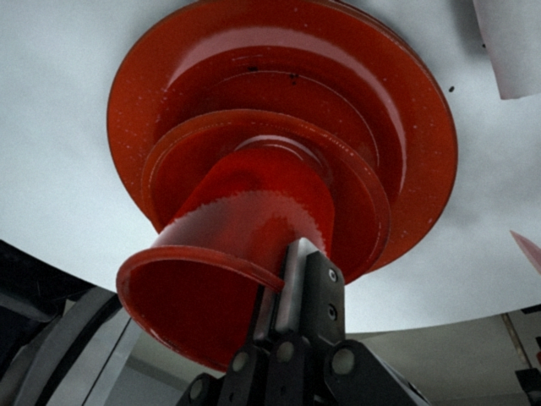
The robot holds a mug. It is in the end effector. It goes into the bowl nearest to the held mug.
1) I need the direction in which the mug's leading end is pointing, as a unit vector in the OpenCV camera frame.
[0.25, -0.62, 0.74]
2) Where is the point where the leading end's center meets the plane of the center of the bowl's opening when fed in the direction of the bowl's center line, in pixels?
(269,199)
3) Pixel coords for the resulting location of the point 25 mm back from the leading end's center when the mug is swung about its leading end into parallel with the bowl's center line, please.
(259,235)
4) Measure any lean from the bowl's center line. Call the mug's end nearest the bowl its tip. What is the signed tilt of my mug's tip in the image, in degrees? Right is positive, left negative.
4°
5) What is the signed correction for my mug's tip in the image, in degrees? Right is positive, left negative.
-4°
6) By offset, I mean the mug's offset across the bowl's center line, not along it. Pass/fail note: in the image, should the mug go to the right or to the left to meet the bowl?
To the left
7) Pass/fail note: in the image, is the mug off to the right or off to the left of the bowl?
Off to the right
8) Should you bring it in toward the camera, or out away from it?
Out away from it
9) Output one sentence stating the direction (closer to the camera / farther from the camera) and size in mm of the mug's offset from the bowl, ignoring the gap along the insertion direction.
The mug is 27 mm closer to the camera.
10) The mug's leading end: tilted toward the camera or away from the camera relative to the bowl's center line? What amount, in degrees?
1 degree away
